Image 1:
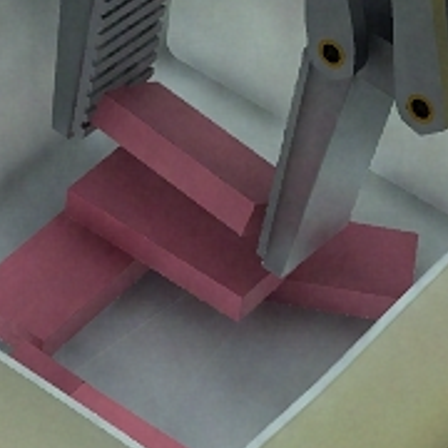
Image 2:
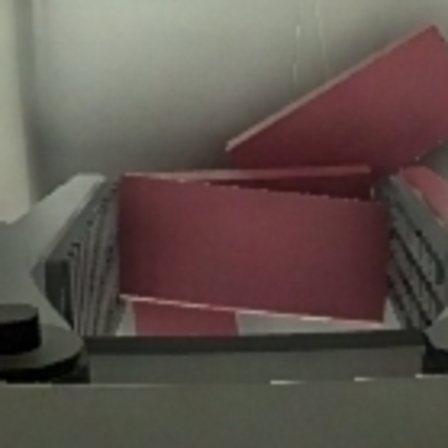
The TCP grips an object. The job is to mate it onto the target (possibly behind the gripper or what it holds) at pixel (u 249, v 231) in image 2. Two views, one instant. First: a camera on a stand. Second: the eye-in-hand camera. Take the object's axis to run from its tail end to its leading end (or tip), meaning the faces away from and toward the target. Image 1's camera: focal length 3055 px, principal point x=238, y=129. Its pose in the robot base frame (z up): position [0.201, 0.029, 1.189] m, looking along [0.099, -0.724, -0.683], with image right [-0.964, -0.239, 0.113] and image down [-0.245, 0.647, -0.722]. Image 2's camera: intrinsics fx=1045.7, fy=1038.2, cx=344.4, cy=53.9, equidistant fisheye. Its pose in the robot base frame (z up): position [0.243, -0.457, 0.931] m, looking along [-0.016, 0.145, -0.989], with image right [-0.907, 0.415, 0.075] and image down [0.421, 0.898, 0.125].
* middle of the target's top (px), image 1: x=183, y=216
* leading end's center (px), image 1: x=191, y=171
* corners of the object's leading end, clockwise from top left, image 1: x=82, y=117, x=144, y=111, x=301, y=226, x=241, y=236
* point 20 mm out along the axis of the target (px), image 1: x=193, y=146
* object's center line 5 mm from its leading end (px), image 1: x=200, y=150
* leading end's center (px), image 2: x=250, y=254
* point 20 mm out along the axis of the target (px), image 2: x=247, y=267
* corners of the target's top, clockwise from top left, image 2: x=119, y=182, x=373, y=171, x=376, y=278, x=128, y=288
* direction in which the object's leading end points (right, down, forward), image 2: [-0.08, 0.31, 0.95]
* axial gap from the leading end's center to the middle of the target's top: 1.3 cm
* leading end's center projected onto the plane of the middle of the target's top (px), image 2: x=251, y=231
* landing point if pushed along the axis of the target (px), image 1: x=184, y=217
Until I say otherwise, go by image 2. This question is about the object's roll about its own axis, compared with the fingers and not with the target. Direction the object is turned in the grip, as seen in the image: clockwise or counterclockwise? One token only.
clockwise
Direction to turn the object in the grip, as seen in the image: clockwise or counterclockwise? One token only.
counterclockwise
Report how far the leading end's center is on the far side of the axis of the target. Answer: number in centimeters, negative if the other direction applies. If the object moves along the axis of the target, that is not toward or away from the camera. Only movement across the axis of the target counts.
0.0
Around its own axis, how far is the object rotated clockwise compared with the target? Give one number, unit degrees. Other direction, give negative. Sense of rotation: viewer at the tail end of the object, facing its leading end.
9
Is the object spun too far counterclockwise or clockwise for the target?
Clockwise
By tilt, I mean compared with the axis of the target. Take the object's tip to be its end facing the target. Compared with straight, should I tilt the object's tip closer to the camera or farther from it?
Closer to the camera.
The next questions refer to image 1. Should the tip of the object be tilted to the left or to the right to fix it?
The tip should be tilted to the right.
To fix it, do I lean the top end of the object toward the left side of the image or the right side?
Left side
